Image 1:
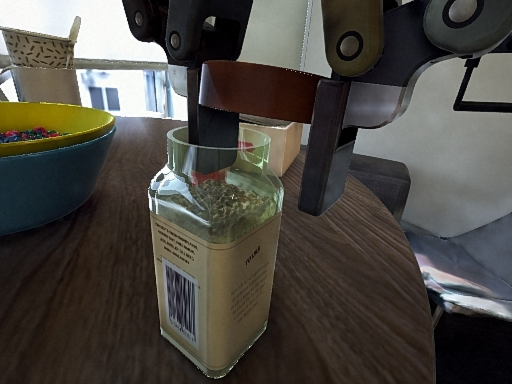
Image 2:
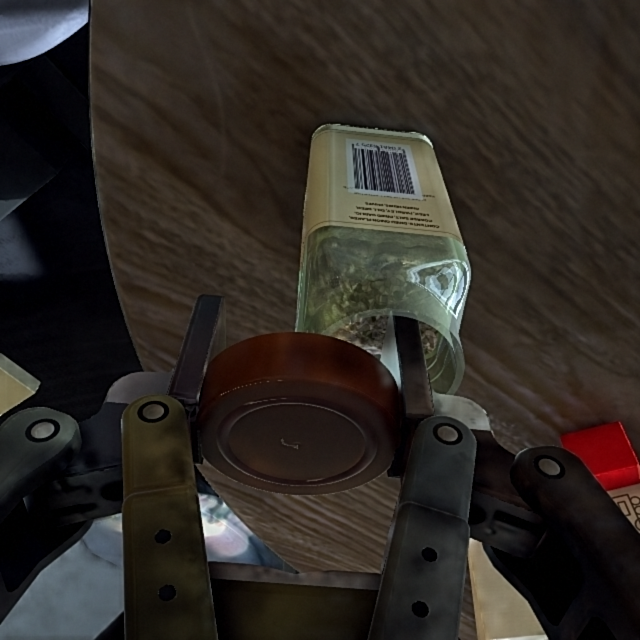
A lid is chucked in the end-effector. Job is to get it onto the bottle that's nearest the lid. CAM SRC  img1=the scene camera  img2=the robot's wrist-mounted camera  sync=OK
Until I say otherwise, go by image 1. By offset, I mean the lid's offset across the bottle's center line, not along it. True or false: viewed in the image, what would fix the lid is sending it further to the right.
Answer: False

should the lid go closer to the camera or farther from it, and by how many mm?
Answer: farther from the camera, 11.6 mm

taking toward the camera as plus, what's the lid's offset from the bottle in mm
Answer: +11.6 mm

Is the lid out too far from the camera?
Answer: No

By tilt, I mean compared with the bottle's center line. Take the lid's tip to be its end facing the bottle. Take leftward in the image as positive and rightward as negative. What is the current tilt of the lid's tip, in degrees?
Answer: 5°

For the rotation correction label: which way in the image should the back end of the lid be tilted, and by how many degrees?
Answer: Left, 5°

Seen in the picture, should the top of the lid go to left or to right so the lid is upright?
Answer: left

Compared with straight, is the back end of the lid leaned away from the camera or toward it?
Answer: Away from the camera

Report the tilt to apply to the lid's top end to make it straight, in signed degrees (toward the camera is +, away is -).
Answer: +6°
